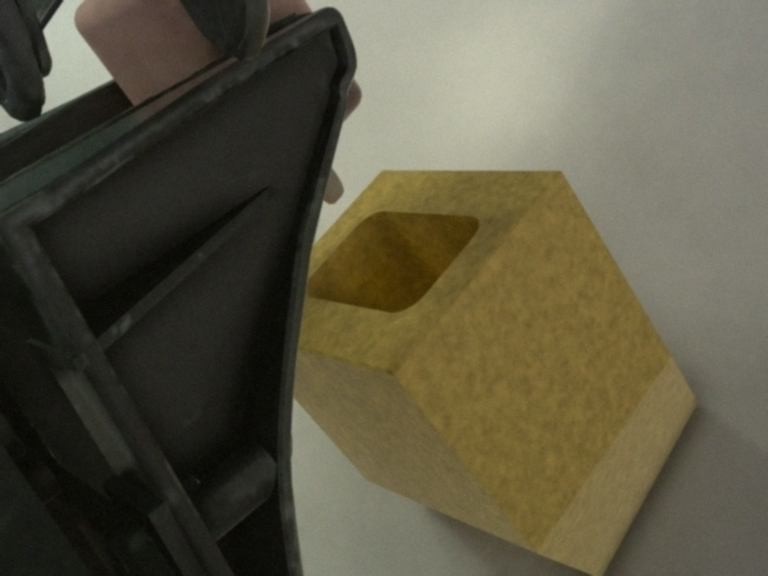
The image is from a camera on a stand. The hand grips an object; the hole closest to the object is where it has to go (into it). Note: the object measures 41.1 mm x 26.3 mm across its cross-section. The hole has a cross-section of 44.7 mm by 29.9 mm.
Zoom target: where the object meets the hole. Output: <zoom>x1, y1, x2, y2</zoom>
<zoom>150, 40, 600, 490</zoom>
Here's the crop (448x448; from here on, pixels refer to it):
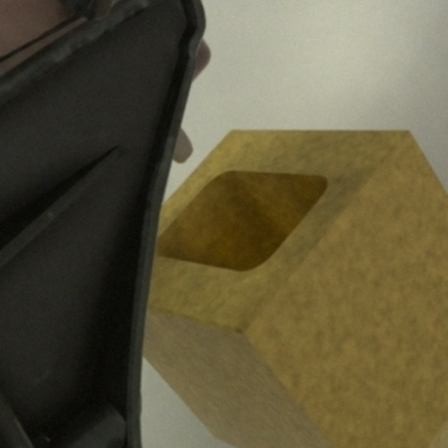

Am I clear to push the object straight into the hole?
Not yet. Swing the object's tail end 2° left, pivoting on its leading end. Roll it 11° clockwise, as seen from its tail end. Move the object 4.8 mm right and 3.1 mm to the near side. Then guide it straight in.
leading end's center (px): (168, 161)
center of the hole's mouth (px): (236, 216)
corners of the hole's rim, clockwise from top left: (219, 169), (338, 176), (256, 274), (144, 253)
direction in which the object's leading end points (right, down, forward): [0.51, 0.74, 0.45]
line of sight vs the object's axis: 69°

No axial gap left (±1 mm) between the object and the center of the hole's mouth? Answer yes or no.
no
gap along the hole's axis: 19.8 mm
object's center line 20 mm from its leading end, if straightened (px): (115, 92)
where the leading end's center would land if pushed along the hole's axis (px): (215, 224)
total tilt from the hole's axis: 3°
